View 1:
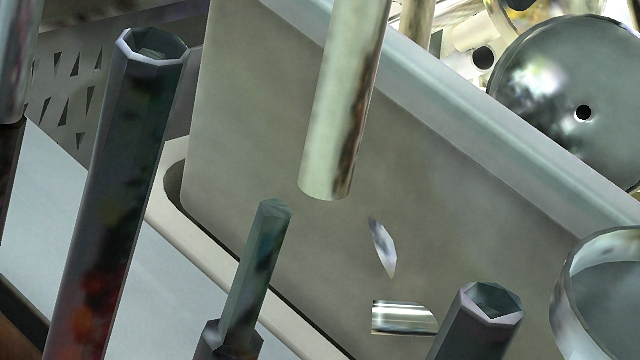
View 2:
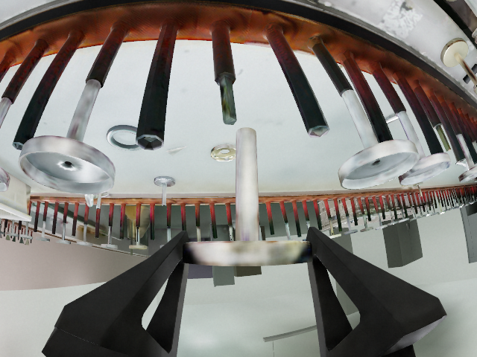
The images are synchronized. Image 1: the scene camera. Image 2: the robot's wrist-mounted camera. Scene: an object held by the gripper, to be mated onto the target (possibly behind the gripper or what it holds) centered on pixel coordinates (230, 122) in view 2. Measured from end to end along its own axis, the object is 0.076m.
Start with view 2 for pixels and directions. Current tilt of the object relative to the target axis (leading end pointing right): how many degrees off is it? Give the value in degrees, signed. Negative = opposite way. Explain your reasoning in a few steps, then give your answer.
Leading end at [246, 132]
50 mm back along its center line: [247, 214]
If it were straight, that would be at [254, 213]
The difference has a component of 7.8 px left
At about 1.9 px/mm, that's 7.8 / 1.9 = 4.1 mm
Its rear end leans asin(4.1 / 50) = 5° that way, so its leading end points right
So: 5
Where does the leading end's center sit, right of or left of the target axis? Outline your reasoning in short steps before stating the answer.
Leading end at [246, 132], target at [230, 122]
Gap along the axis ≈ 10.7 mm
Pushed straight on, it lands at [244, 119]
Its miss has a component of 14.6 px right
Scale that way ≈ 1.56 px/mm
Offset = 14.6 / 1.56 = 9.4 mm
So: Right
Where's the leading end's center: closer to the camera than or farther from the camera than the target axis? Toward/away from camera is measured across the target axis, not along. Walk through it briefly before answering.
View 2: leading end at [246, 132], target at [230, 122]
View 1: leading end at [323, 185], target at [276, 206]
Let g be the gap along the axis, d the offset away from view 2's camera, and s the offset to the right in view 2
s ≈ 9.3 mm
In view 2 it looks 7.4 mm out along the axis: 0.8 g + 0.6 d - 0.02 s = 7.4
In view 1 it looks 7.7 mm out along the axis: 0.84 g - 0.5 d - 0.22 s = 7.7
Solving: g = 10.7 mm, d = -1.6 mm
So: Closer
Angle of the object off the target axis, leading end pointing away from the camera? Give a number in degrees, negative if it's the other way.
-1
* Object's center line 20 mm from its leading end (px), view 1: [339, 111]
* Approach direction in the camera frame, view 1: [-0.25, 0.81, 0.53]
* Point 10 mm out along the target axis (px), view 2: [231, 134]
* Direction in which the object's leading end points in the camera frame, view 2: [0.00, -0.93, 0.35]
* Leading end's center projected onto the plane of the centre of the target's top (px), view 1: [312, 222]
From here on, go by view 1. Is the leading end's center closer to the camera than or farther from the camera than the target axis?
Closer
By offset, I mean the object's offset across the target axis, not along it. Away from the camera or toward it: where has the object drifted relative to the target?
Toward it
